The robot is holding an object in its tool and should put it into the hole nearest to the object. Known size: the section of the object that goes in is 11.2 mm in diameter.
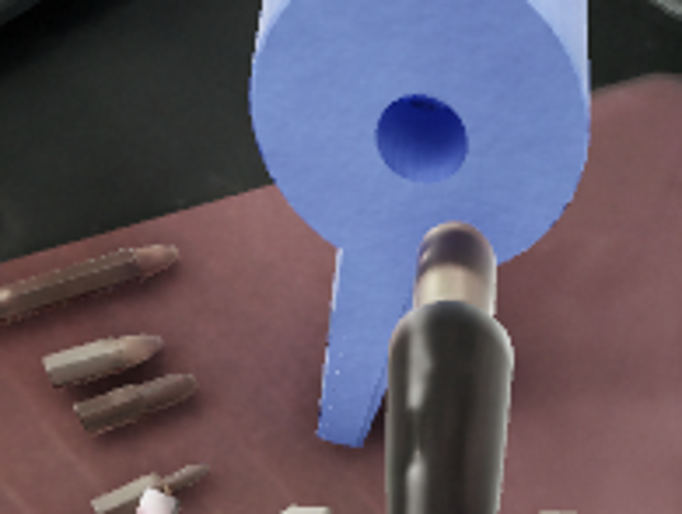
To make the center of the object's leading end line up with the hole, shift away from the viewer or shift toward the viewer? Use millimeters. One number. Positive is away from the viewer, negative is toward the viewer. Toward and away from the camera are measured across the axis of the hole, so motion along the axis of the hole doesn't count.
2.0

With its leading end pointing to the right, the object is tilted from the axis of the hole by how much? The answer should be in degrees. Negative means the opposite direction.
1

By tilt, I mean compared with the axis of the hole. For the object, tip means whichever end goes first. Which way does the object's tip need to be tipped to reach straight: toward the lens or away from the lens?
Toward the lens, by 10°.

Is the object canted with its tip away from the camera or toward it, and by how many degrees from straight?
Tip away from the camera, 10°
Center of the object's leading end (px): (456, 252)
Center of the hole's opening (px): (421, 141)
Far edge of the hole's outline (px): (420, 183)
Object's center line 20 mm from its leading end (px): (450, 340)
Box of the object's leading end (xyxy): [420, 215, 493, 287]

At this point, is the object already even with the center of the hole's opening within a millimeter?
No
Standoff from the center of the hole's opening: 24.3 mm
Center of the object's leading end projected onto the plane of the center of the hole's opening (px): (461, 133)
